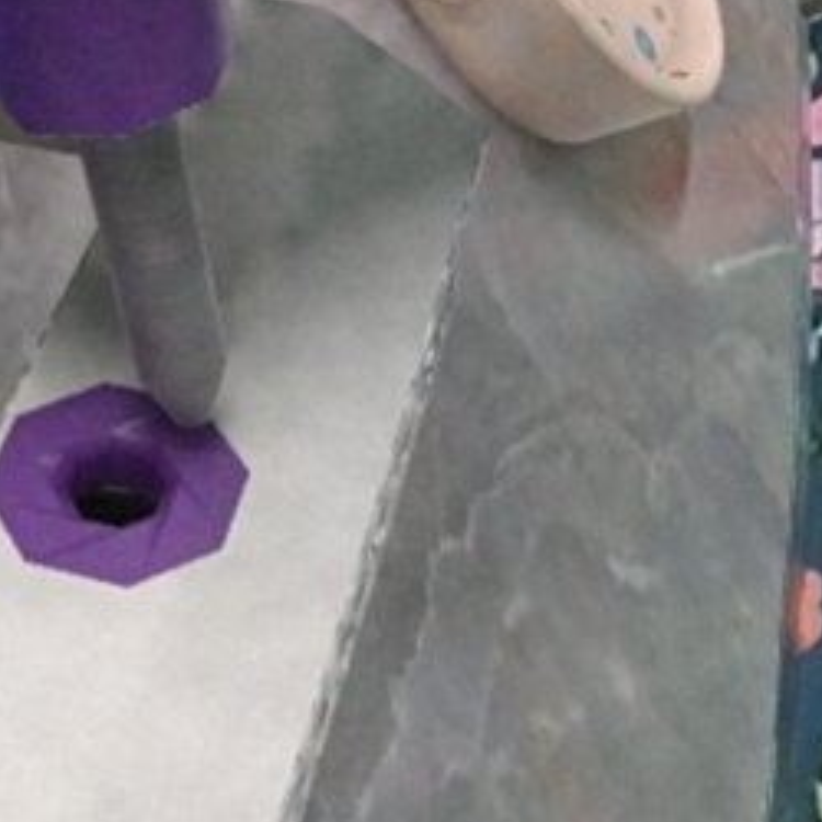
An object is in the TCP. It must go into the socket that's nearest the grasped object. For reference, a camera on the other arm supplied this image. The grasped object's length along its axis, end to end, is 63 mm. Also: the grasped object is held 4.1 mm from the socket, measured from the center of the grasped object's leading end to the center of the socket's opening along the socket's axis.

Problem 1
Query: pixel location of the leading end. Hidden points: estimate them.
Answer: x=193, y=415

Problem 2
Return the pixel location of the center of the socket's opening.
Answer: x=116, y=479

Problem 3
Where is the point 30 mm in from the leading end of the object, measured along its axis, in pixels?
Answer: x=106, y=43

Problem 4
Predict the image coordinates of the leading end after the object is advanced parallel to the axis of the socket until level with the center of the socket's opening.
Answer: x=191, y=454

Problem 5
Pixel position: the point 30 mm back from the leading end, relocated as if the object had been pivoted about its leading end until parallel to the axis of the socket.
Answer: x=208, y=49

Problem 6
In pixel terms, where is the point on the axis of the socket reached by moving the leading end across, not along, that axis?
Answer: x=115, y=440

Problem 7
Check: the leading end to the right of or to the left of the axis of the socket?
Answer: Right

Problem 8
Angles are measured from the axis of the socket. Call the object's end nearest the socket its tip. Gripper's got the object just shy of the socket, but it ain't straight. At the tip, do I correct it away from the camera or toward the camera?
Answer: Away

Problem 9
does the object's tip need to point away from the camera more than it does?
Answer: yes

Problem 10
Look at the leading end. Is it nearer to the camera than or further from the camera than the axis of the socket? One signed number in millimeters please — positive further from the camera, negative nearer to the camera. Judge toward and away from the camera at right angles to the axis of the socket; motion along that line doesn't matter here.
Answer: +2

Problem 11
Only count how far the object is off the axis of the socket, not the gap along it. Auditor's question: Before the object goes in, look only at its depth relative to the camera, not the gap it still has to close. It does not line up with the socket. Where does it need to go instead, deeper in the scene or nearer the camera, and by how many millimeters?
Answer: Nearer the camera, 2 mm
